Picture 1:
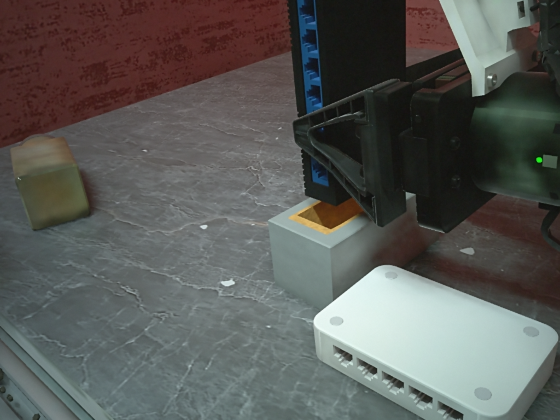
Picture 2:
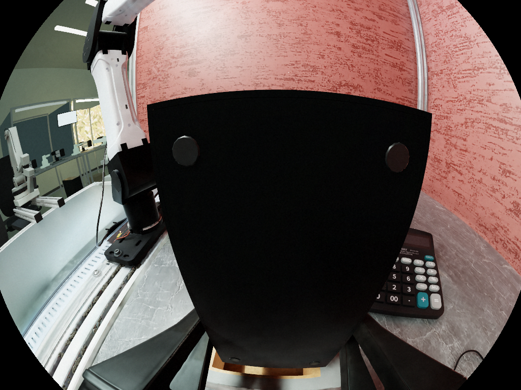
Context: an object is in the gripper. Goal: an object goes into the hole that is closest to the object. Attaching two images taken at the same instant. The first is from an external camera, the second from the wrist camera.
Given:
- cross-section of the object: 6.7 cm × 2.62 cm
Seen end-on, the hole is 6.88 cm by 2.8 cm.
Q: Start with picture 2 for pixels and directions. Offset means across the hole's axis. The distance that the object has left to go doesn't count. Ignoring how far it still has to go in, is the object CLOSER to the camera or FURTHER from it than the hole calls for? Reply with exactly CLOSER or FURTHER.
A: FURTHER

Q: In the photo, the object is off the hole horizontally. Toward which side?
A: The right side

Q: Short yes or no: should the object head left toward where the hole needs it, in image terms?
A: Yes
